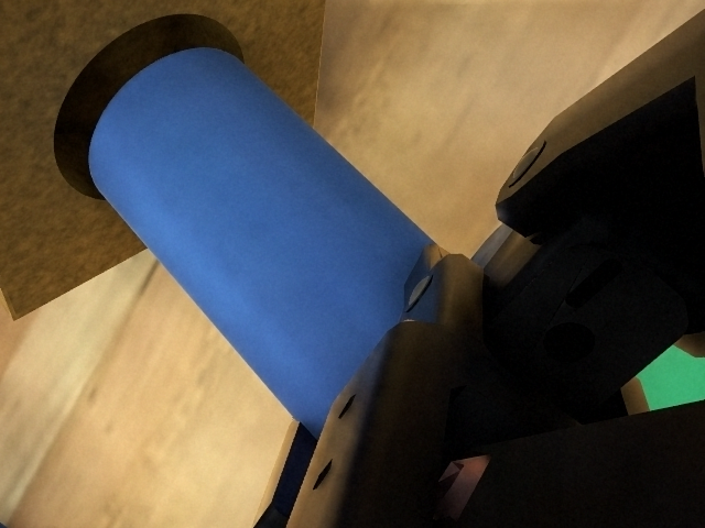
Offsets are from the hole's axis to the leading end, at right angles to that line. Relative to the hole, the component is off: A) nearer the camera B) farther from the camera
B

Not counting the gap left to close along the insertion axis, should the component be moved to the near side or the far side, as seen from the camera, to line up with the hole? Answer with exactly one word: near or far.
near
